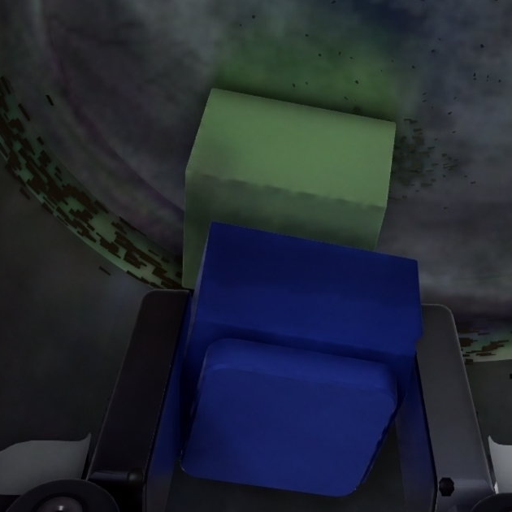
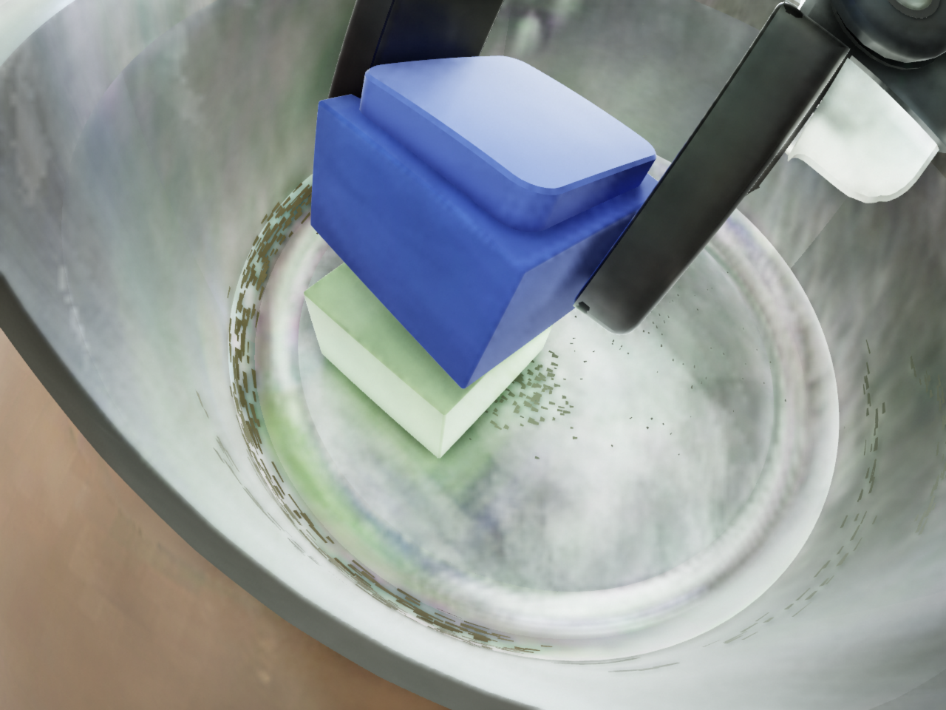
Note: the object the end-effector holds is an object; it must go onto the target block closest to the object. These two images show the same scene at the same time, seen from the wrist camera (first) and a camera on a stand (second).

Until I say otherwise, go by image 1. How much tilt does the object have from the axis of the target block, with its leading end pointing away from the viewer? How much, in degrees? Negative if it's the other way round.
7.6

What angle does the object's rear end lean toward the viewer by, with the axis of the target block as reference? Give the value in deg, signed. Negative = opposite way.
7.6

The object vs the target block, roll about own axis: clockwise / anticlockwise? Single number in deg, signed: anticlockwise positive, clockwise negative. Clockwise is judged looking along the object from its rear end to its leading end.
-5.9

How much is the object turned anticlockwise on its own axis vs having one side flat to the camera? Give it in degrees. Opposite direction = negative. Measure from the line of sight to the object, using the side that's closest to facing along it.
-10.2

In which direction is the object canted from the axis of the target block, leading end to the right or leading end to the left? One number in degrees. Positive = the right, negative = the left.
-4.9

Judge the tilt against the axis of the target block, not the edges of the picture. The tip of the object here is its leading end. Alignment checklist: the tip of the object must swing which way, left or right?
right

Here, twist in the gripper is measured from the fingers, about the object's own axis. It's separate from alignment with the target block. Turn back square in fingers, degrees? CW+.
-9.6°

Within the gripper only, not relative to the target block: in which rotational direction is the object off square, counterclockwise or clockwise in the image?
Clockwise

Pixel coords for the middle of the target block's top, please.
(277, 250)

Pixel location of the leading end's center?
(293, 309)

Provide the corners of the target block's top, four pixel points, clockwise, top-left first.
(184, 169), (388, 206), (356, 320), (179, 290)

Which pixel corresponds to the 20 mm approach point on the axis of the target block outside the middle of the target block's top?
(255, 353)

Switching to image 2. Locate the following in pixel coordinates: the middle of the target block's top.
(437, 287)

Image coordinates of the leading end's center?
(466, 253)

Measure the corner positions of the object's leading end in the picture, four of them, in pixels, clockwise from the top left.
(309, 225), (468, 169), (606, 285), (462, 391)

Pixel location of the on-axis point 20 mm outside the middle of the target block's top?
(447, 189)

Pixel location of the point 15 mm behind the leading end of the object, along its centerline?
(498, 165)

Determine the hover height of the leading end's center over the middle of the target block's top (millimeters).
11.0

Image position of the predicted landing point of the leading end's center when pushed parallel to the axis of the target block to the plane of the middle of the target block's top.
(458, 302)

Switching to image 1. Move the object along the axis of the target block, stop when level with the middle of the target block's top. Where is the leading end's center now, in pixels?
(303, 254)

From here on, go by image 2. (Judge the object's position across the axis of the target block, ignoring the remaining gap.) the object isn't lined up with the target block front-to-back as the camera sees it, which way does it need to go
back, away from the camera

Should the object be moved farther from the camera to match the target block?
Yes
